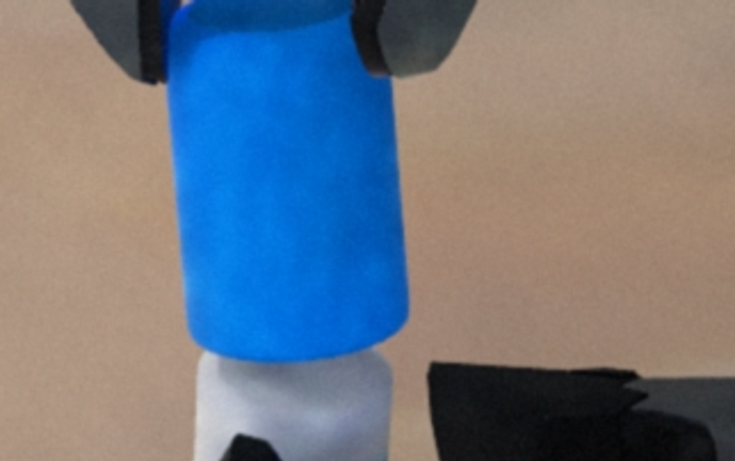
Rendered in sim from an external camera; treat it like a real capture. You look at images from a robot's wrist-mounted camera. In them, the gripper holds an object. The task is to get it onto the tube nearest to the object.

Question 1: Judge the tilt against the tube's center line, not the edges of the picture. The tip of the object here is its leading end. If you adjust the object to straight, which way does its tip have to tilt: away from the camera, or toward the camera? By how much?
Away from the camera, 9 degrees
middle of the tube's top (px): (295, 365)
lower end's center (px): (298, 320)
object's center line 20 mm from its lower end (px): (284, 148)
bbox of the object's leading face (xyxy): [187, 279, 410, 363]
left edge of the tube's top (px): (197, 360)
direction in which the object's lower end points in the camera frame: [0.09, 0.90, 0.42]
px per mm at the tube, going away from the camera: 4.7
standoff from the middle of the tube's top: 6.0 mm
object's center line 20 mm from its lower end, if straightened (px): (306, 160)
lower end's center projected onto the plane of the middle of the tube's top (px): (296, 366)
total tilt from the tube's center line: 11°
